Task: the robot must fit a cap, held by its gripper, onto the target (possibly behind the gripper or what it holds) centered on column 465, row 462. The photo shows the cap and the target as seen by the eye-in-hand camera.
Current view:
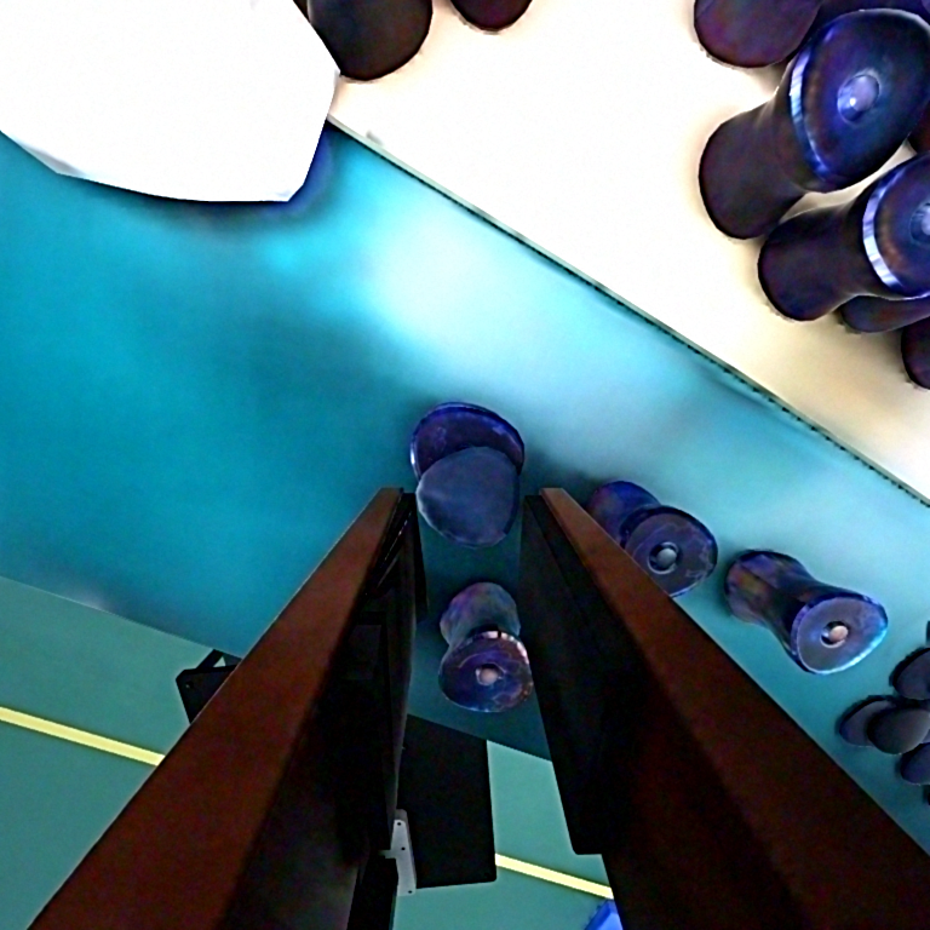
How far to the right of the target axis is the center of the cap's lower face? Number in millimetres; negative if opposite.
0.0

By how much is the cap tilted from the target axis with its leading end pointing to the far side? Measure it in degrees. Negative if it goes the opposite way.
6

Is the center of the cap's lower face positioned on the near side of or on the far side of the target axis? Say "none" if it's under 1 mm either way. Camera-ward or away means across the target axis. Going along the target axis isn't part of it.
far side
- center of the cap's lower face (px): (470, 496)
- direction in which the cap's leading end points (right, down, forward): [-0.03, -0.12, 0.99]

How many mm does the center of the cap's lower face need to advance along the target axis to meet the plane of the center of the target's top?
Hard to tell from nearly end-on: about 0 to 9 mm. A side view would help.
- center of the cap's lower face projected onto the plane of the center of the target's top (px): (470, 491)
